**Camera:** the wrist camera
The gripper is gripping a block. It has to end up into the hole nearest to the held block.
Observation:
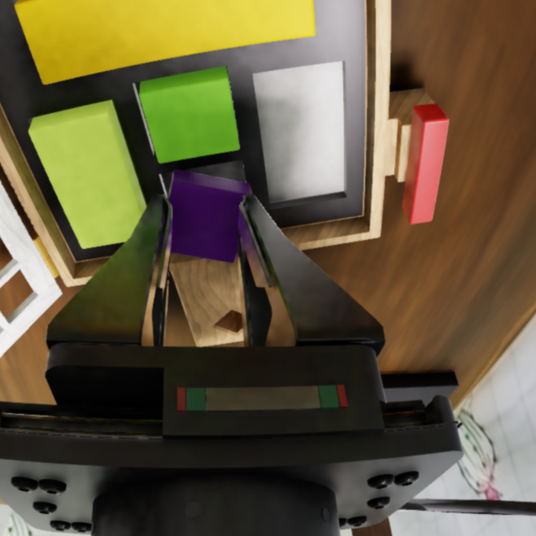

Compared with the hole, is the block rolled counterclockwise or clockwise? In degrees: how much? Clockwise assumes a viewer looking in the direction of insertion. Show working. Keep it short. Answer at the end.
Across its leading end, its midline runs from [166, 203] to [240, 216]
Matched to the hole, that would run from [166, 216] to [241, 203]
So it's rolled about 23° clockwise
Answer: clockwise, 23°
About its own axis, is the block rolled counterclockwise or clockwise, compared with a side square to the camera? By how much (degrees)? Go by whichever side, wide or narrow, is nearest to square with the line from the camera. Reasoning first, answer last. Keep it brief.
Across its leading end, its midline runs from [166, 203] to [240, 216]
Square to the camera, that would run from [166, 212] to [241, 207]
So it's rolled about 15° clockwise
Answer: clockwise, 15°
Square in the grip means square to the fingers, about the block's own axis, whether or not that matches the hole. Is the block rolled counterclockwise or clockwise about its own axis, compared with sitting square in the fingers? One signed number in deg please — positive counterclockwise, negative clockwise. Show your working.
Across its leading end, its midline runs from [166, 203] to [240, 216]
Square in the fingers, that would run from [165, 209] to [241, 210]
So it's rolled about 10° clockwise
Answer: -10
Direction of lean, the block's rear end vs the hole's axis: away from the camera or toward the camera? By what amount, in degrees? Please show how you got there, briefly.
Leading end at [203, 209]
10 mm back along its center line: [204, 222]
If it were straight, that would be at [205, 229]
The difference has a component of 5.6 px toward the camera
At about 2.1 px/mm, that's 5.6 / 2.1 = 2.7 mm
Its rear end leans asin(2.7 / 10) = 16° that way, so its leading end points away from the camera
Answer: toward, 16°
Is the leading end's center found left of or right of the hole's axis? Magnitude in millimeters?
left, 1.7 mm
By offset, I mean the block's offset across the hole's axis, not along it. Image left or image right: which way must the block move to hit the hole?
Image right
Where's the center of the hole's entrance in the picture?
[207, 198]
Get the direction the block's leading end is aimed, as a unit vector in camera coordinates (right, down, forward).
[-0.04, -0.51, 0.86]
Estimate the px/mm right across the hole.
2.7
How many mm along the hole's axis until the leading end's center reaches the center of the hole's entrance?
5.8 mm
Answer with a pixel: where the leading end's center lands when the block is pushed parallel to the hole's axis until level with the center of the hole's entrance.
[203, 199]
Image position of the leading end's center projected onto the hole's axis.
[208, 208]
